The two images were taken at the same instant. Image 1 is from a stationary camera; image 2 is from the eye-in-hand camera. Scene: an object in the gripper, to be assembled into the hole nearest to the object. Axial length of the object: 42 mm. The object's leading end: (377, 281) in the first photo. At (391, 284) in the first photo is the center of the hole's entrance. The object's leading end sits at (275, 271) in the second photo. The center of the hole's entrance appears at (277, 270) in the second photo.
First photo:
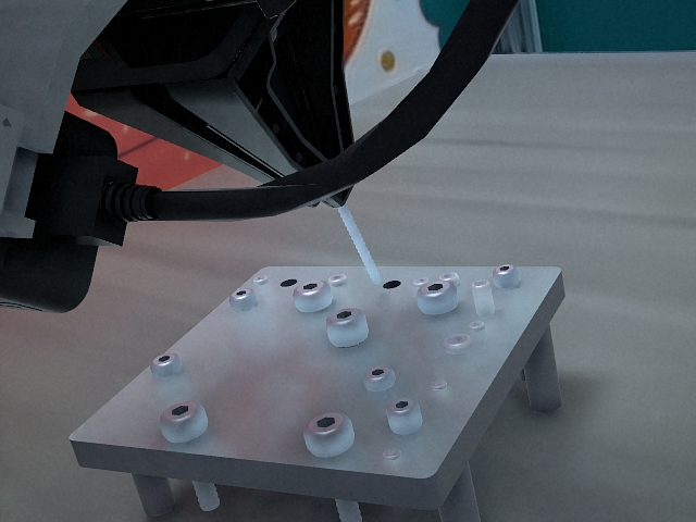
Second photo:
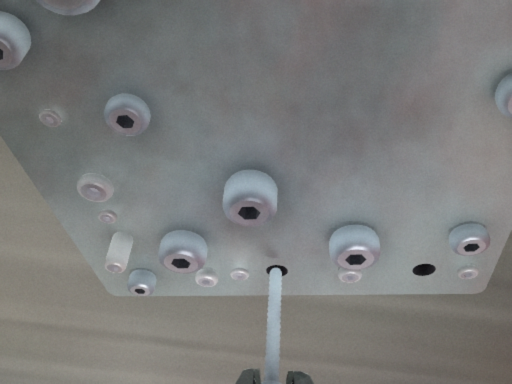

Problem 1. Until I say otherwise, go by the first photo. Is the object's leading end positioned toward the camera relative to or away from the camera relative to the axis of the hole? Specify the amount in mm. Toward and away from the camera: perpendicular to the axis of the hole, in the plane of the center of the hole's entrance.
Toward, 6.4 mm
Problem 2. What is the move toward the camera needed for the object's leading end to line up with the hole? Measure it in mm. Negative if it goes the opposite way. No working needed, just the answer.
-6.4
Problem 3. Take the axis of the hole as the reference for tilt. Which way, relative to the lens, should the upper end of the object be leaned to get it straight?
Away from the lens
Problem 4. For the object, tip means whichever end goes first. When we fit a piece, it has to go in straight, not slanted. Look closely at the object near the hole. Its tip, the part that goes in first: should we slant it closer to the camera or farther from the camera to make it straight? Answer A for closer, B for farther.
A
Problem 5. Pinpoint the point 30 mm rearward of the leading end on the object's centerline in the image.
(343, 210)
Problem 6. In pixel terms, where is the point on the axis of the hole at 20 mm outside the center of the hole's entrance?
(379, 229)
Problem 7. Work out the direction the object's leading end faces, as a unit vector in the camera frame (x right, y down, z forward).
[0.36, 0.73, 0.58]
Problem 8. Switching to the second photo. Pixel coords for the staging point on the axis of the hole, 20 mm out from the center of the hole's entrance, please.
(274, 337)
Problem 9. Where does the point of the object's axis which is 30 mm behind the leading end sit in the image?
(272, 363)
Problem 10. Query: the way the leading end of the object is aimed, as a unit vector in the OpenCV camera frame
[0.06, -0.51, 0.86]
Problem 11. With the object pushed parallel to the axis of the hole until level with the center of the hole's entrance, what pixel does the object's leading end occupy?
(276, 255)
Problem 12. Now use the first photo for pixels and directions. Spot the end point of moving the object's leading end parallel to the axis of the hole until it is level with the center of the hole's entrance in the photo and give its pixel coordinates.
(380, 295)
